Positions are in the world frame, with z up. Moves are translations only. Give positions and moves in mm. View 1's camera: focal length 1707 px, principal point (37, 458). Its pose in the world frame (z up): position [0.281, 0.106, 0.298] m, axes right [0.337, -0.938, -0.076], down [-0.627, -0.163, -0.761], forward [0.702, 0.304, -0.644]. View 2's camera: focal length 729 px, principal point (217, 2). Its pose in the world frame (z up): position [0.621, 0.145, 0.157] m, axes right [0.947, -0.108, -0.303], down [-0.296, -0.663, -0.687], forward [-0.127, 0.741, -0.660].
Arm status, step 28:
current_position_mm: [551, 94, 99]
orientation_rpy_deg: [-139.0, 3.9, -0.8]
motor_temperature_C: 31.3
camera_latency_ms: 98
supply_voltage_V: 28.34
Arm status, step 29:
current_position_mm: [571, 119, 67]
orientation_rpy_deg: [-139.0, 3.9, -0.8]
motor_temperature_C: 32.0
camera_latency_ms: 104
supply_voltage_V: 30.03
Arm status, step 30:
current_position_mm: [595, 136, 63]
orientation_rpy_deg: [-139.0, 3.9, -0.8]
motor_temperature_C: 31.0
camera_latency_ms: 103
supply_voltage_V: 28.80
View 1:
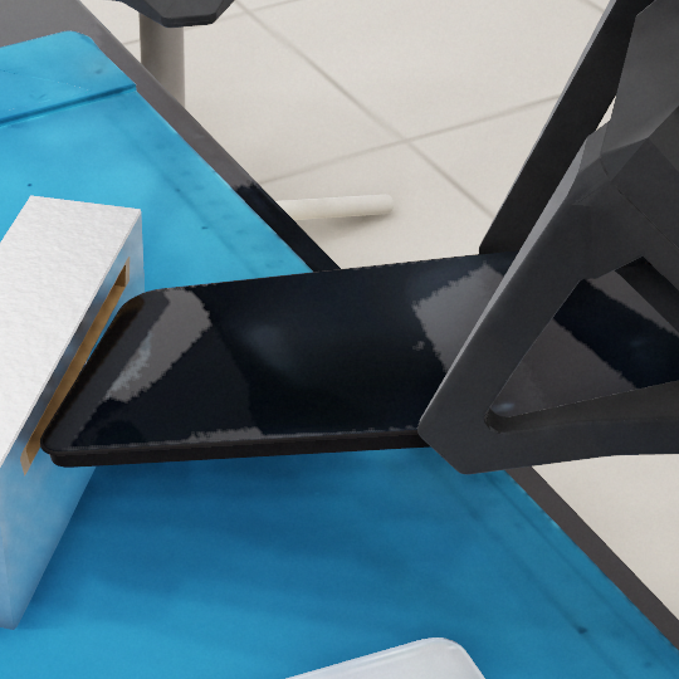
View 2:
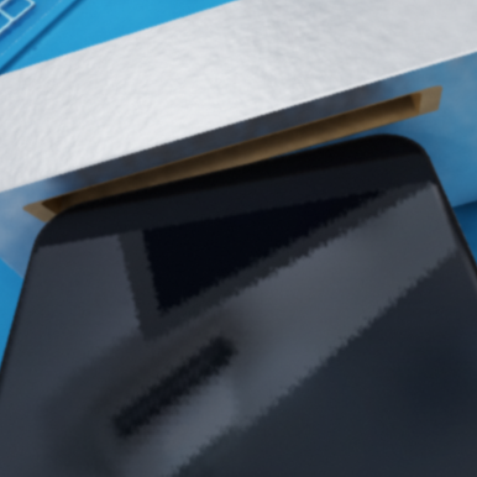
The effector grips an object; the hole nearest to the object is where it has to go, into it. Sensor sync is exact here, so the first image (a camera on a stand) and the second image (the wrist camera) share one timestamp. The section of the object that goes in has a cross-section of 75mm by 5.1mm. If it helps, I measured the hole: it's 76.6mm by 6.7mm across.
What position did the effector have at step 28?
[551, 94, 99]
